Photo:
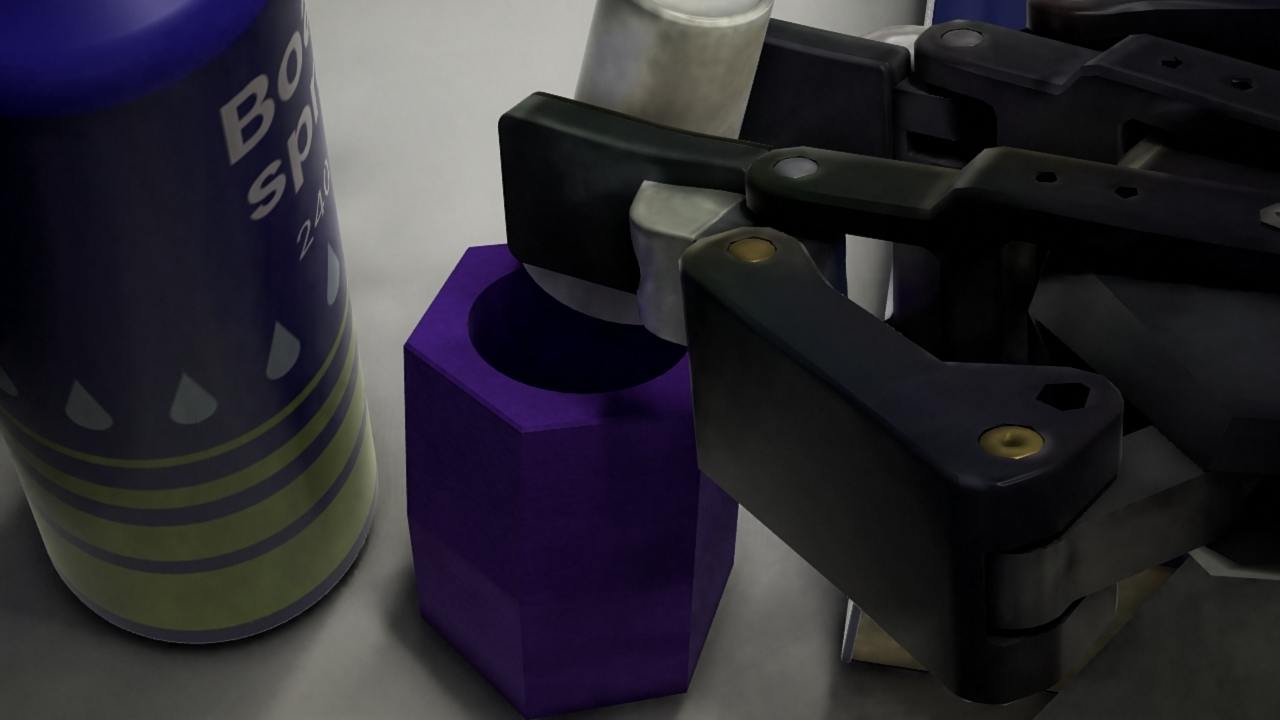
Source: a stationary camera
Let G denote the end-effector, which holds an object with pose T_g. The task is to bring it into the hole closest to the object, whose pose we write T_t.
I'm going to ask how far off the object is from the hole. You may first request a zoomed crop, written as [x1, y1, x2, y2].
[340, 0, 1060, 720]
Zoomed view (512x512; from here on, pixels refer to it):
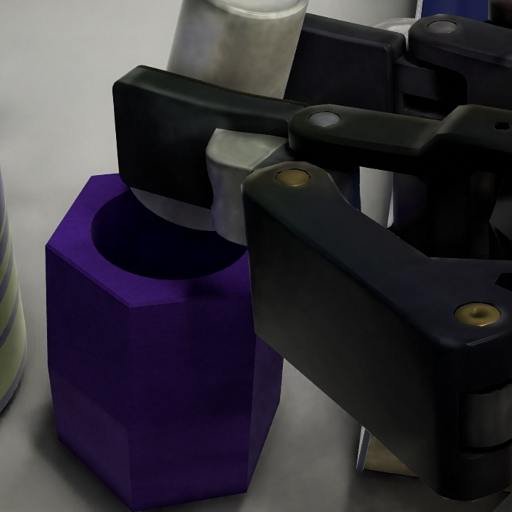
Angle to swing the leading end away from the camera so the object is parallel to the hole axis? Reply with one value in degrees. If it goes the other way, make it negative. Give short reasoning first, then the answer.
If it were straight, the object would be seen about 55° from end-on
It's seen about 50° from end-on
Its back end leans 55 - 50 = 5° toward the camera, so its leading end points away from the camera
Answer: -5
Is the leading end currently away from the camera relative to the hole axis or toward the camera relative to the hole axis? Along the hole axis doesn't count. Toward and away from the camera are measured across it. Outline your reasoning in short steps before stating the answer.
Leading end at (200, 180), hole at (171, 230)
Gap along the axis ≈ 6.3 mm
Pushed straight in, it lands at (199, 207)
Its miss has a component of 24.1 px away from the camera
Scale that way ≈ 3.1 px/mm
Offset = 24.1 / 3.1 = 7.8 mm
Answer: Away
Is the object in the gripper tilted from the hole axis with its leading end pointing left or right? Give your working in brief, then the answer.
Leading end at (200, 180)
30 mm back along its center line: (231, 55)
If it were straight, that would be at (205, 42)
The difference has a component of 25.9 px right
At about 5.59 px/mm, that's 25.9 / 5.59 = 4.6 mm
Its back end leans asin(4.6 / 30) = 9° that way, so its leading end points left
Answer: Left
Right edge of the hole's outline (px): (252, 233)
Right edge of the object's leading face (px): (275, 191)
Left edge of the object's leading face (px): (124, 168)
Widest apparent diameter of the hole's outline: 161 px
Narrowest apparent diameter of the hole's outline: 95 px
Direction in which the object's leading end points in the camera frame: [-0.19, 0.72, 0.67]
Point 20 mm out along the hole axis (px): (174, 141)
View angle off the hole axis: 54°
